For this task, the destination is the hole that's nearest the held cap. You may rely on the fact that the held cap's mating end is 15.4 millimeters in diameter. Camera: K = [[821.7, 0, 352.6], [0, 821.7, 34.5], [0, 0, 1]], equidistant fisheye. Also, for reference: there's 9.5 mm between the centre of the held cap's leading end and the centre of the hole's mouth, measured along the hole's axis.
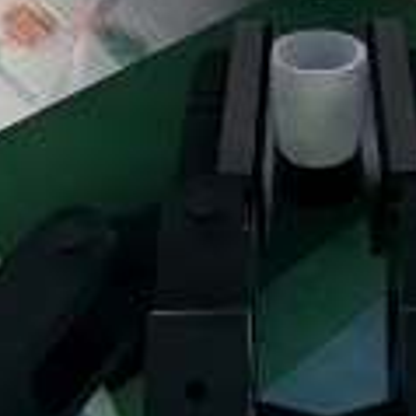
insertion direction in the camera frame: [-0.03, 0.82, 0.57]
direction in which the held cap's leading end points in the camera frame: [-0.02, 0.89, 0.45]
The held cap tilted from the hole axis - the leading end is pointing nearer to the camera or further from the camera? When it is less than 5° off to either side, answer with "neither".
nearer
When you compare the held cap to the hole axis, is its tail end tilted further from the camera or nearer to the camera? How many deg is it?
further, 8°
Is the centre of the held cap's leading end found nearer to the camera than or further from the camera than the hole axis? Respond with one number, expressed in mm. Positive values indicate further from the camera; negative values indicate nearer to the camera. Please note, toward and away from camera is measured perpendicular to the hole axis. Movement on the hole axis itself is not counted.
-2
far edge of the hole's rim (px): (318, 149)
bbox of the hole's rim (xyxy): [276, 149, 360, 207]
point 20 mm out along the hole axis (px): (319, 96)
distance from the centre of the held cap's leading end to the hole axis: 2 mm
